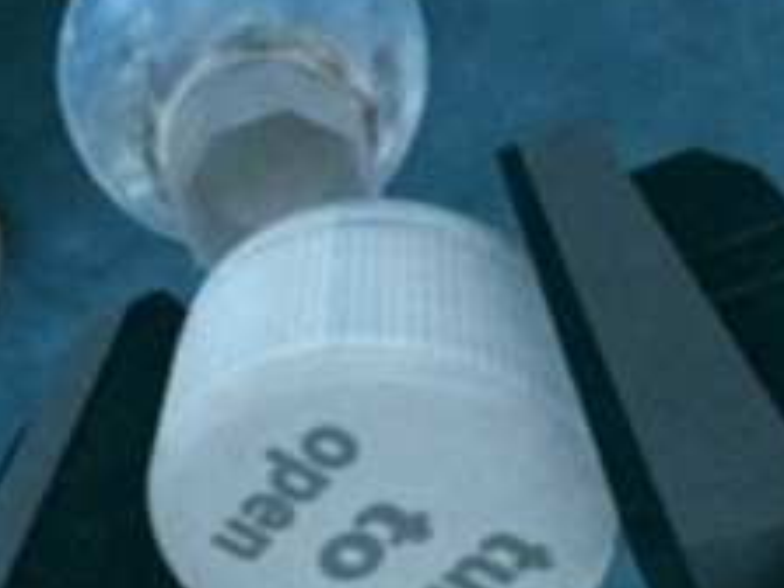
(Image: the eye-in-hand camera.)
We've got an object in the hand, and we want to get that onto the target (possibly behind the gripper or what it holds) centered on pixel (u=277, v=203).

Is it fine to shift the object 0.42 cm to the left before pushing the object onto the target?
No. Swing the object's tail end 13 degrees to the right and 4 degrees further from the camera, pivoting on its leading end. Then make that move, and slide it straight on.
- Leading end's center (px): (375, 371)
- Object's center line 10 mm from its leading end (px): (373, 462)
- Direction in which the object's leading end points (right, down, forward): [0.13, -0.48, 0.87]
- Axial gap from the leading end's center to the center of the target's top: 3.41 cm
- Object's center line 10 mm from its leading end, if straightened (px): (407, 462)
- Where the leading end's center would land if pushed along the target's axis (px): (310, 186)
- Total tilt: 14 degrees
